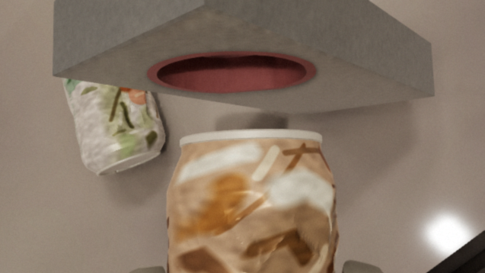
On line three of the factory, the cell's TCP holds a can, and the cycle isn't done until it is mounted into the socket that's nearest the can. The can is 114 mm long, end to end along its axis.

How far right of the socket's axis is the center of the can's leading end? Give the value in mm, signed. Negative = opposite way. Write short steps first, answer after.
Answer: Leading end at (250,138), socket at (232,76)
Gap along the axis ≈ 28.7 mm
Pushed straight in, it lands at (248,66)
Its miss has a component of 16.4 px right
Scale that way ≈ 2.39 px/mm
Offset = 16.4 / 2.39 = 6.9 mm
Answer: 6.9
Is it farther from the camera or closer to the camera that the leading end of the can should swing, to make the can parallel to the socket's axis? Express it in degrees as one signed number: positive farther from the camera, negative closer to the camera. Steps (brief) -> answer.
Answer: If it were straight, the can would be seen about 85° from end-on
It's seen about 84° from end-on
Its back end leans 85 - 84 = 1° closer to the camera, so its leading end points farther from the camera
Answer: -1
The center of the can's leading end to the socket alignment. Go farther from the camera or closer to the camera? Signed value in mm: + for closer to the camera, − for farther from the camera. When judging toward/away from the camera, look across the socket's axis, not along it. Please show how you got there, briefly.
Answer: Leading end at (250,138), socket at (232,76)
Gap along the axis ≈ 28.7 mm
Pushed straight in, it lands at (248,66)
Its miss has a component of 9.8 px closer to the camera
Scale that way ≈ 0.61 px/mm
Offset = 9.8 / 0.61 = 16.1 mm
Answer: -16.1
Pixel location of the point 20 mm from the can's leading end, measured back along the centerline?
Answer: (252,189)
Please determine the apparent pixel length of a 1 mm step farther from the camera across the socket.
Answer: 0.6
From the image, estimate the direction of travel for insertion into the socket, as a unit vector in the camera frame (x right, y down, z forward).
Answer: [-0.03, -1.00, 0.09]
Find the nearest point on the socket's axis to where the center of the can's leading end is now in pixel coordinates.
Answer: (233,141)
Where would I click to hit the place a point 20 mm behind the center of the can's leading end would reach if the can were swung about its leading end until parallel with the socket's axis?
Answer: (251,189)
